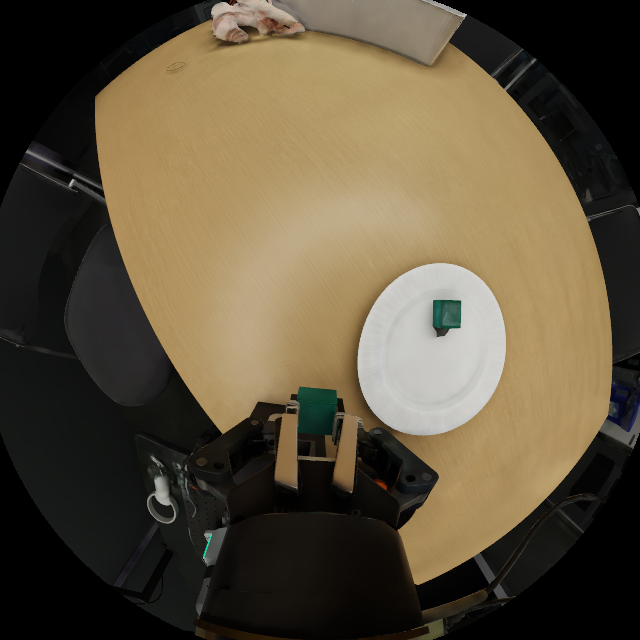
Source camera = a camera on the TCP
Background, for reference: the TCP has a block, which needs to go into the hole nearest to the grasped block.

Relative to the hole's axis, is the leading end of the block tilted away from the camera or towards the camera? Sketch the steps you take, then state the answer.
Leading end at [314, 426]
30 mm back along its center line: [316, 398]
If it were straight, that would be at [317, 396]
The difference has a component of 2.3 px towards the camera
At about 0.47 px/mm, that's 2.3 / 0.47 = 4.9 mm
Its back end leans asin(4.9 / 30) = 9° that way, so its leading end points away from the camera
Answer: away

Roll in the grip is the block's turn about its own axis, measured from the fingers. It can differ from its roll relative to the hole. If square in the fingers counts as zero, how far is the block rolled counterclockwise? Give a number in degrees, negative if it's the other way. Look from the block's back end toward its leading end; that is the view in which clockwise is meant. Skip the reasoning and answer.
-2

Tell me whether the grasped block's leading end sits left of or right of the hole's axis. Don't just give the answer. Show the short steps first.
Leading end at [314, 426], hole at [292, 447]
Gap along the axis ≈ 24.0 mm
Pushed straight in, it lands at [311, 447]
Its miss has a component of 18.7 px right
Scale that way ≈ 1.09 px/mm
Offset = 18.7 / 1.09 = 17.2 mm
Answer: right

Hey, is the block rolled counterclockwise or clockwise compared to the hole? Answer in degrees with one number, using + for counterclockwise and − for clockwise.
-2

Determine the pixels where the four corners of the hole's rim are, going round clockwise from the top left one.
[276, 438], [310, 442], [310, 456], [272, 452]

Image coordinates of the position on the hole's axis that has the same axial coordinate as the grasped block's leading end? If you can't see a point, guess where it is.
[294, 425]
